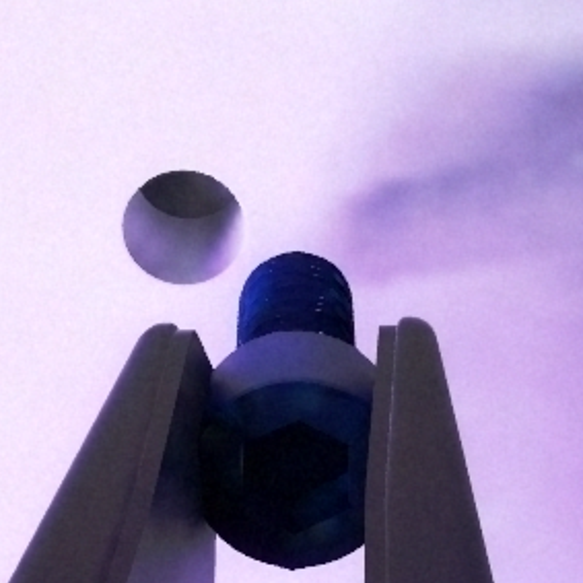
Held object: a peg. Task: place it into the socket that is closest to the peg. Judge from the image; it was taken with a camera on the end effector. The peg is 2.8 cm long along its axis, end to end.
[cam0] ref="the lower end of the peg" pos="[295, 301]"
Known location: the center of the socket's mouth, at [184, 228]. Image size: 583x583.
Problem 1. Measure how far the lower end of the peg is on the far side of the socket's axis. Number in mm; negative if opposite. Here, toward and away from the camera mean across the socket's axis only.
1.8
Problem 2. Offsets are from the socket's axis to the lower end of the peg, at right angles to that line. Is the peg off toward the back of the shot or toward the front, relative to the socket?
Toward the back
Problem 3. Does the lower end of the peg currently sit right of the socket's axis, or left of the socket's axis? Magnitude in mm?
8.1 mm right
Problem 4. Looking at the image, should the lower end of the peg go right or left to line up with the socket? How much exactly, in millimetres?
8.1 mm left
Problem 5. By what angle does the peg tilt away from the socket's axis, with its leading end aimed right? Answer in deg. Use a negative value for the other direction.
1
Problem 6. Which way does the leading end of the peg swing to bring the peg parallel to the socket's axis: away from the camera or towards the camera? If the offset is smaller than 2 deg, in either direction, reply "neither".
neither
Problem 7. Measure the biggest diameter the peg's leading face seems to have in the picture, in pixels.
114
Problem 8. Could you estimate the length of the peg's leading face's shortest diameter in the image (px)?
105
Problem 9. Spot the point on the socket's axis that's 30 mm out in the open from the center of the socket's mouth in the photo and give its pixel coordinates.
[169, 405]
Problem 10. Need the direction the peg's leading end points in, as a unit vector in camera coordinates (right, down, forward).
[0.00, -0.36, 0.93]
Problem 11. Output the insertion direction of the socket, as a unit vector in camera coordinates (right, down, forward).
[-0.02, -0.38, 0.92]
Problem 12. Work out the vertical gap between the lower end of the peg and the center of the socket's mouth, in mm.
9.3
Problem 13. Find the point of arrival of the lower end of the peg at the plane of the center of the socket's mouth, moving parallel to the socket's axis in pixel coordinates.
[293, 252]
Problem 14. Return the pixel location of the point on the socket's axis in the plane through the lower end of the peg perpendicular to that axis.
[180, 276]
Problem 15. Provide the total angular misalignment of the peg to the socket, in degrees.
2
